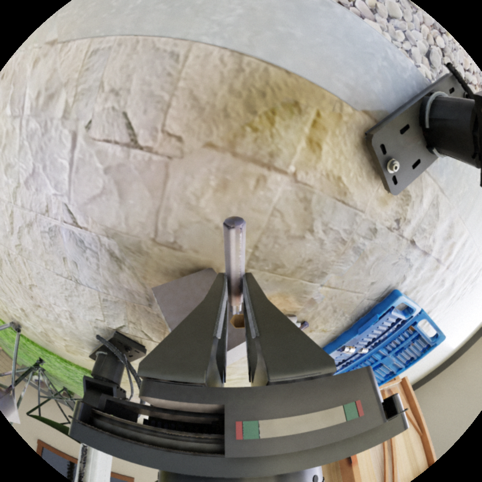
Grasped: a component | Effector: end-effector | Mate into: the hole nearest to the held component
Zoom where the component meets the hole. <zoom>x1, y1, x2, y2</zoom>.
<zoom>180, 270, 290, 380</zoom>
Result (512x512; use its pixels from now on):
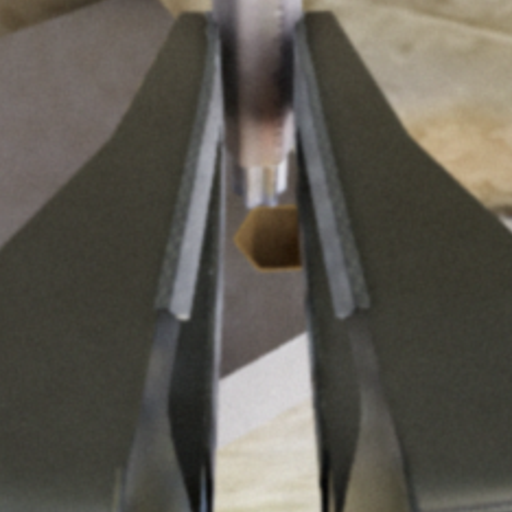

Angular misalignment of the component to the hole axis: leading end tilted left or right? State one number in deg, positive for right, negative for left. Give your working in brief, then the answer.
Leading end at (259, 190)
30 mm back along its center line: (257, 63)
If it were straight, that would be at (269, 50)
The difference has a component of 10.5 px left
At about 7.6 px/mm, that's 10.5 / 7.6 = 1.4 mm
Its tail end leans asin(1.4 / 30) = 3° that way, so its leading end points right
Answer: 3

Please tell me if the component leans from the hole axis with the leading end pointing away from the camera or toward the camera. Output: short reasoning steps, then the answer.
If it were straight, the component would be seen about 38° from end-on
It's seen about 33° from end-on
Its tail end leans 38 - 33 = 5° toward the camera, so its leading end points away from the camera
Answer: Away

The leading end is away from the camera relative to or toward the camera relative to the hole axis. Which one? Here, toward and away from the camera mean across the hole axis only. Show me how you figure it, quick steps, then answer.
Leading end at (259, 190), hole at (279, 237)
Gap along the axis ≈ 21.6 mm
Pushed straight in, it lands at (254, 266)
Its miss has a component of 30.9 px toward the camera
Scale that way ≈ 4.66 px/mm
Offset = 30.9 / 4.66 = 6.6 mm
Answer: Toward

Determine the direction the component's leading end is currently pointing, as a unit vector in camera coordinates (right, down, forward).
[-0.01, 0.80, 0.60]
